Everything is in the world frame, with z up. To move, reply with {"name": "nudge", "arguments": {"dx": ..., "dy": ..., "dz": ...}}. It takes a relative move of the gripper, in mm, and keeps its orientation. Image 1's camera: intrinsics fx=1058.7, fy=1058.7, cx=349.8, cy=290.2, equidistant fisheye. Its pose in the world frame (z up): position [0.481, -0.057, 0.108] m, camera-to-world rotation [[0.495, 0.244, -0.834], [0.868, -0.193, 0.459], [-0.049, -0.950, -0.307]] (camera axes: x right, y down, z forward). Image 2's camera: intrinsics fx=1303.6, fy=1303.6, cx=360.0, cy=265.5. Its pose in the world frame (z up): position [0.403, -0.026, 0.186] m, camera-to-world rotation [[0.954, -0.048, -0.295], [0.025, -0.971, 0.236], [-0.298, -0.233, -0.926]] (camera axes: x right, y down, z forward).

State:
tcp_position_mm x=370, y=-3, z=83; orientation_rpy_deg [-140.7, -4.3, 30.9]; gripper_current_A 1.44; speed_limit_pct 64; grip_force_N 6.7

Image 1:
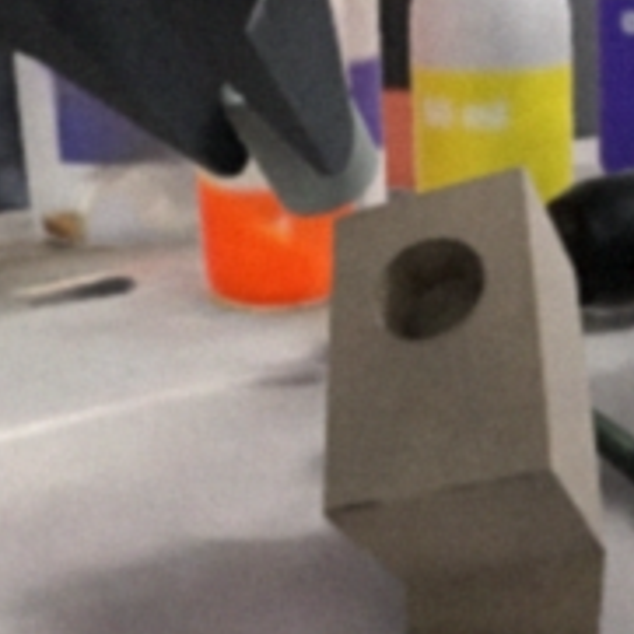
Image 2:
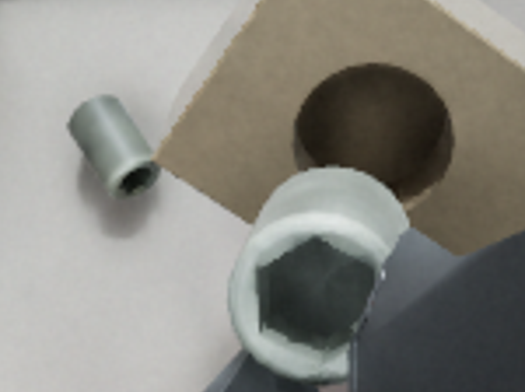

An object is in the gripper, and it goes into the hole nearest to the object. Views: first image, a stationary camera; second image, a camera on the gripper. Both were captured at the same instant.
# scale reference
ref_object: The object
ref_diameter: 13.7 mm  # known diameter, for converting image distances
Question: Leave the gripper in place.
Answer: {"name": "nudge", "arguments": {"dx": 0, "dy": 0, "dz": 0}}

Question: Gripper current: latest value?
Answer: 1.44 A

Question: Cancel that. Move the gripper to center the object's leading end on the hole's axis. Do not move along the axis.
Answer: {"name": "nudge", "arguments": {"dx": 4, "dy": 2, "dz": 0}}
